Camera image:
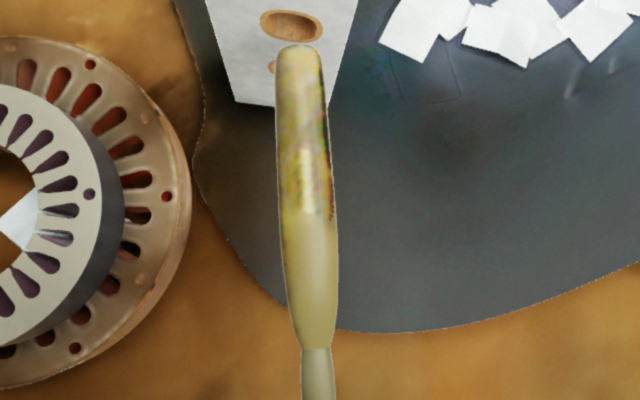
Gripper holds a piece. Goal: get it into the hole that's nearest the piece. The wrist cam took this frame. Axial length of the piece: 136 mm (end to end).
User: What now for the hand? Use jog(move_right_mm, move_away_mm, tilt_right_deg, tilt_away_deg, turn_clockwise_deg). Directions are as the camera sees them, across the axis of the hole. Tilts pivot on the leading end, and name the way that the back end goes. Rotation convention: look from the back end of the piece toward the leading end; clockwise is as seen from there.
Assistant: jog(-2.4, 4.4, -9, 0, 0)
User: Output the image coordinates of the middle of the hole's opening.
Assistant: (291, 27)
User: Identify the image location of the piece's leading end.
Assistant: (297, 51)
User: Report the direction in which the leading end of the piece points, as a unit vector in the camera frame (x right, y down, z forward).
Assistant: [-0.06, -0.99, 0.14]
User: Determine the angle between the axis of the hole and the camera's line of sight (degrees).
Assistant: 58.8
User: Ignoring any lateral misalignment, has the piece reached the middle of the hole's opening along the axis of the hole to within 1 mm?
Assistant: No
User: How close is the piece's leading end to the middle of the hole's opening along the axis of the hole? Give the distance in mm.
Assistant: 9 mm
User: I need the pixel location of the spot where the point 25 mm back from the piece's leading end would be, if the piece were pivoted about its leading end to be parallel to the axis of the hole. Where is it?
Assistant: (286, 145)
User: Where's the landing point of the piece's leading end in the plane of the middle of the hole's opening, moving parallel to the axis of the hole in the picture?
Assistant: (301, 19)
